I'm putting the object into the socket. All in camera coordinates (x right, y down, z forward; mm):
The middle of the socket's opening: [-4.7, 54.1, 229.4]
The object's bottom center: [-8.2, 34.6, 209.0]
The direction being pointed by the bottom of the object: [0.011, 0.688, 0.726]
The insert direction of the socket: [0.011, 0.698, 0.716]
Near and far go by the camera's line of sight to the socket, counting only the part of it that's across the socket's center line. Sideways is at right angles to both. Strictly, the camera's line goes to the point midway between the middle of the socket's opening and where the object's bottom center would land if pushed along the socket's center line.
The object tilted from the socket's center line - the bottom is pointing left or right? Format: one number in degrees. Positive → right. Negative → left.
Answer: 0
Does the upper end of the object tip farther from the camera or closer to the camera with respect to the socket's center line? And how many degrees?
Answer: 1° closer
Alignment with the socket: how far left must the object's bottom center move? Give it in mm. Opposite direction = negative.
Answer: -3.3
